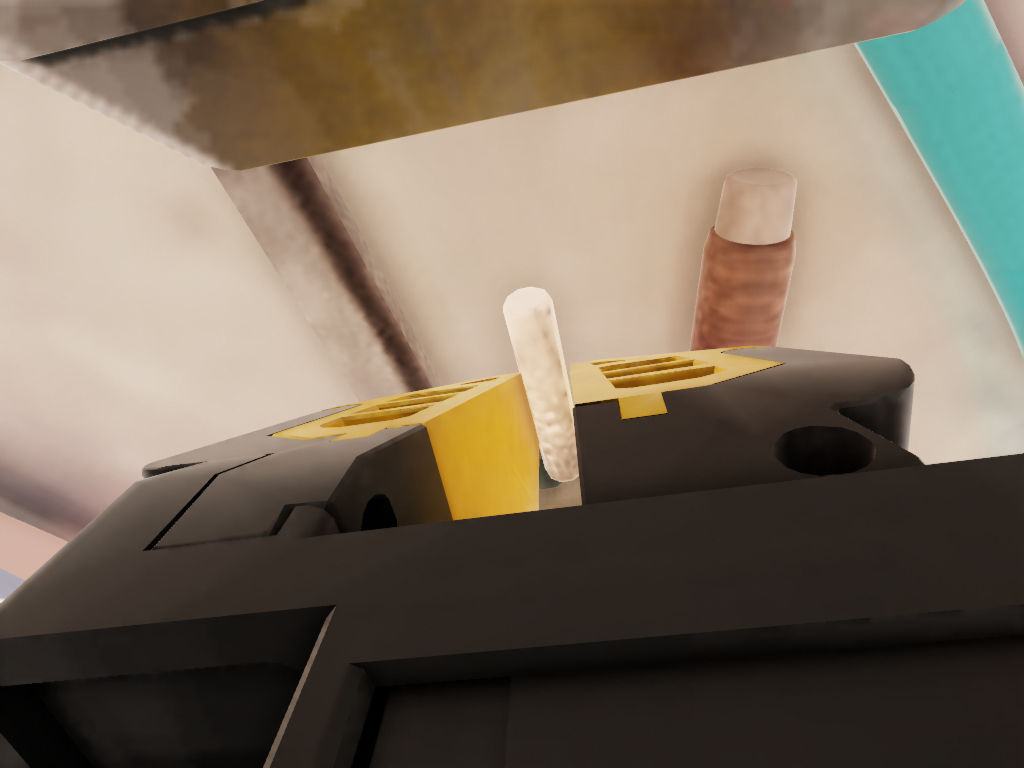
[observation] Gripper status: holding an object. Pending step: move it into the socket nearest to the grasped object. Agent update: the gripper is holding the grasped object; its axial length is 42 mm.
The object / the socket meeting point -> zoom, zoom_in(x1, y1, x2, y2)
zoom_in(450, 360, 700, 610)
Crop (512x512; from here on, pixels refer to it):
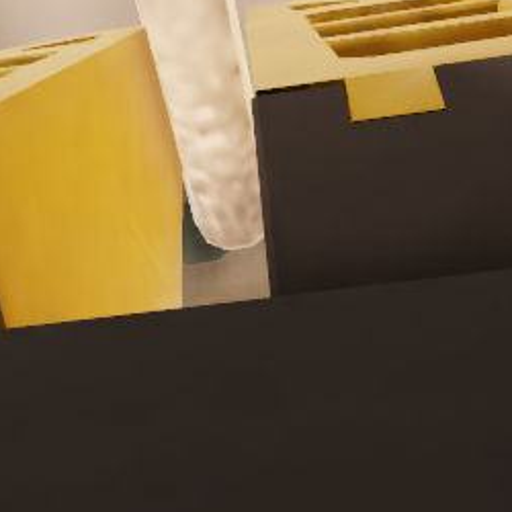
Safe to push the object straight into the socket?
Not yet. Swing the object's rear end 7° further from the camera, pivoting on its leading end. Move the object 3.7 mm to the left and 3.2 mm further from the camera. Then slide it straight in.
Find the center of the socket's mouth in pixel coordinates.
(200, 230)
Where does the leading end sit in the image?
(237, 224)
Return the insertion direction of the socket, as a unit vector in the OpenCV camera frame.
[0.21, 0.80, 0.56]
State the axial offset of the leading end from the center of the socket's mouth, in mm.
2.5
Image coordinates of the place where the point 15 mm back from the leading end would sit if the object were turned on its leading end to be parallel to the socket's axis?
(210, 105)
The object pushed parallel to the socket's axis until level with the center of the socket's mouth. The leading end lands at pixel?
(241, 243)
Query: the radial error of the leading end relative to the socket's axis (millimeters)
4.9
